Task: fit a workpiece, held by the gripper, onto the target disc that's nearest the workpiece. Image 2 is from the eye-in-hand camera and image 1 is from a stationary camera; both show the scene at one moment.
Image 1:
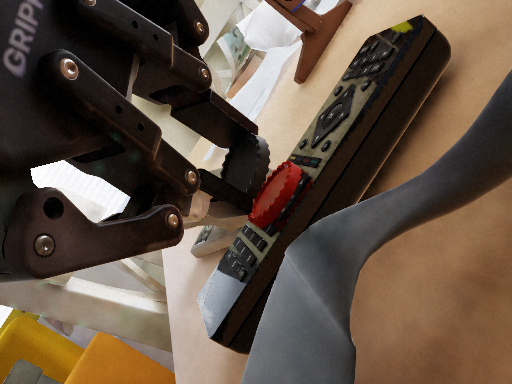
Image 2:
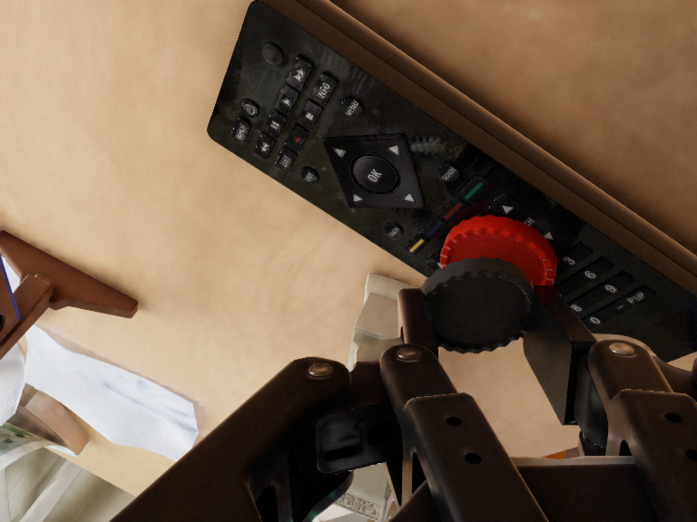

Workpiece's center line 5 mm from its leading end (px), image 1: (240, 168)
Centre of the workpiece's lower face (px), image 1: (249, 171)

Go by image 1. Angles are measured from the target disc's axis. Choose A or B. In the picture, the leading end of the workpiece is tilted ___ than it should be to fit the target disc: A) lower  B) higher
B

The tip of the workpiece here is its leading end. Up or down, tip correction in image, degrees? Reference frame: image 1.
Down 13°
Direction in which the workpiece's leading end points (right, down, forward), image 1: [0.82, 0.26, 0.51]

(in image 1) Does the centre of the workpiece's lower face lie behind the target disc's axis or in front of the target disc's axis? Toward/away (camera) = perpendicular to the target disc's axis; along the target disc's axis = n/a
Behind
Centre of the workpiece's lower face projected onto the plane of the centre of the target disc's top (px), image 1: (269, 185)
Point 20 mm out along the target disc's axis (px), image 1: (232, 166)
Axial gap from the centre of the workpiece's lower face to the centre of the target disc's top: 11.5 mm

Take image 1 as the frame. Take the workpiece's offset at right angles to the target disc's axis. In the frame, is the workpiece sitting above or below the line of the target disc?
Above

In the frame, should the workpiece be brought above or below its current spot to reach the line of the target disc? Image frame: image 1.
Below
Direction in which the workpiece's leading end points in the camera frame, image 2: [0.01, -0.65, 0.76]
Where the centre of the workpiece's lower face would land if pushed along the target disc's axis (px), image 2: (482, 270)

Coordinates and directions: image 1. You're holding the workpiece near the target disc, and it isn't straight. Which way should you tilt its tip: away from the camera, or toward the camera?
toward

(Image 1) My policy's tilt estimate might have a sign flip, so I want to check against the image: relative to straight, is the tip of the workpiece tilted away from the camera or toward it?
The tip is tilted away from the camera.
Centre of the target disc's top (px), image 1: (268, 190)
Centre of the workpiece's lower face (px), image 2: (473, 299)
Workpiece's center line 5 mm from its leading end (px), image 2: (476, 312)
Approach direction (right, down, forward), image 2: [0.36, -0.71, 0.61]
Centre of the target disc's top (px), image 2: (494, 270)

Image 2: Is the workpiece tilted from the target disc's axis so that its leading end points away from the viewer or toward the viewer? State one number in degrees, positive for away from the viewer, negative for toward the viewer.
9
